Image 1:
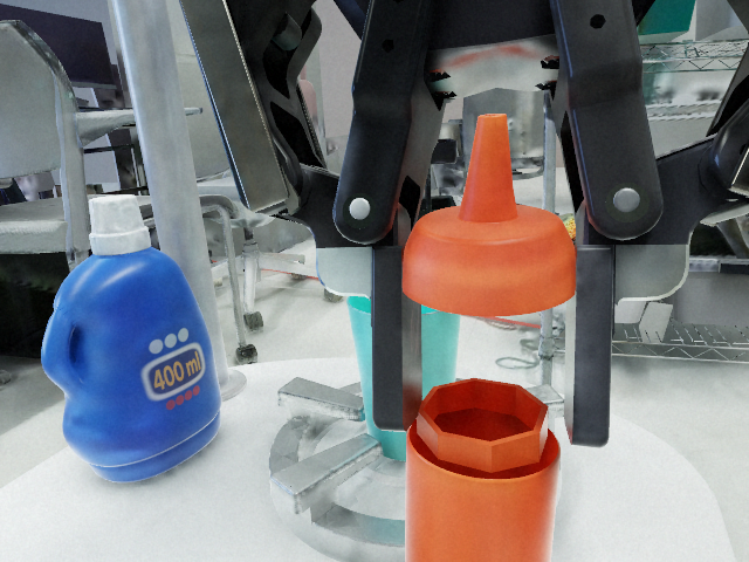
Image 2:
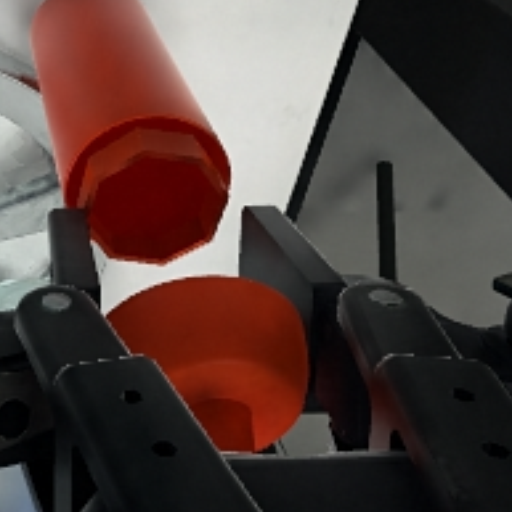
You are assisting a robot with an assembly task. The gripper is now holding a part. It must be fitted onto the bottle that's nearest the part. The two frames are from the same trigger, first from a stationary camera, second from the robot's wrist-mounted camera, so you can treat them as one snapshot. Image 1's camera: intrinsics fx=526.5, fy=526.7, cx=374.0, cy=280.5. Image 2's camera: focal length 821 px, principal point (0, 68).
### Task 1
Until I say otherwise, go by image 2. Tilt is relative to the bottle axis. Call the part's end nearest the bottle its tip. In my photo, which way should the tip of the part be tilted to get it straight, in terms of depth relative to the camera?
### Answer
Away from the camera
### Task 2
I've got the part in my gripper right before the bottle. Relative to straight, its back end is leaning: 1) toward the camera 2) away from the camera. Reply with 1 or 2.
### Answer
2
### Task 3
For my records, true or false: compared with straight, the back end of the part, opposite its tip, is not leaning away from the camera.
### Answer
False
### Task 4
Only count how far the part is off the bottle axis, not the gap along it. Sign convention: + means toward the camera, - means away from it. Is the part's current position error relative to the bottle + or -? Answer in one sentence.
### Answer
The error is -.
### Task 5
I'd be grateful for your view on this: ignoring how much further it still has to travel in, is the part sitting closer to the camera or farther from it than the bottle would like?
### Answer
farther
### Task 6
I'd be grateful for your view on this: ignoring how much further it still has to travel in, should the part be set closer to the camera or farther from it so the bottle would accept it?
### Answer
closer
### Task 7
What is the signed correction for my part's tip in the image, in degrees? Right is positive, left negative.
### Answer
-1.8°
